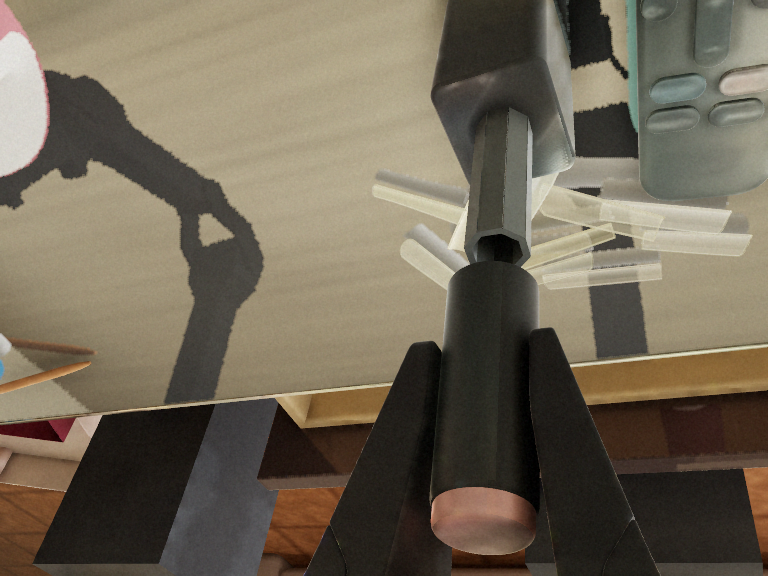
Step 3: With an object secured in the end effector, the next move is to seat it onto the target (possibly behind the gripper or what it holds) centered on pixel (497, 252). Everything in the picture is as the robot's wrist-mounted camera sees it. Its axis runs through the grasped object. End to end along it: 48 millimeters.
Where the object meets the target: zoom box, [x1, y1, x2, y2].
[330, 170, 690, 530]
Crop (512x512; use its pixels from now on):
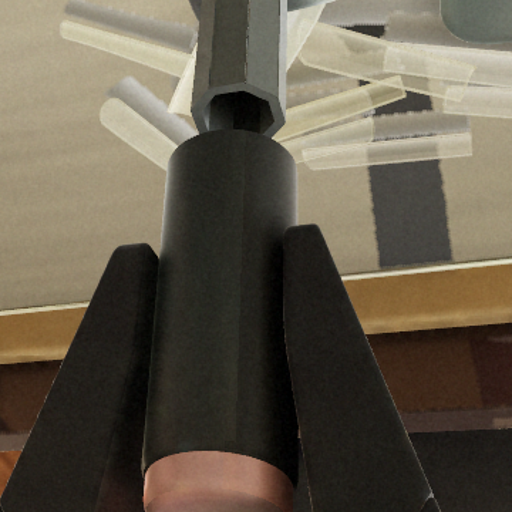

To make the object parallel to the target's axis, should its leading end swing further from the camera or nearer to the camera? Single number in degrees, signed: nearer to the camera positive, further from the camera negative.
-1

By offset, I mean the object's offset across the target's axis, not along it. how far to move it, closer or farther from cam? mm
closer, 2.2 mm

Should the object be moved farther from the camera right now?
No
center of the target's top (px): (237, 116)
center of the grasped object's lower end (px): (231, 173)
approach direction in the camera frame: [0.15, -0.74, 0.66]
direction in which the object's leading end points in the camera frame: [0.13, -0.75, 0.65]
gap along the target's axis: 8.4 mm
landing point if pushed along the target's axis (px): (234, 128)
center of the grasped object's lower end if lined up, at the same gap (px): (235, 162)
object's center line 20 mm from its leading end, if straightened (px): (224, 298)
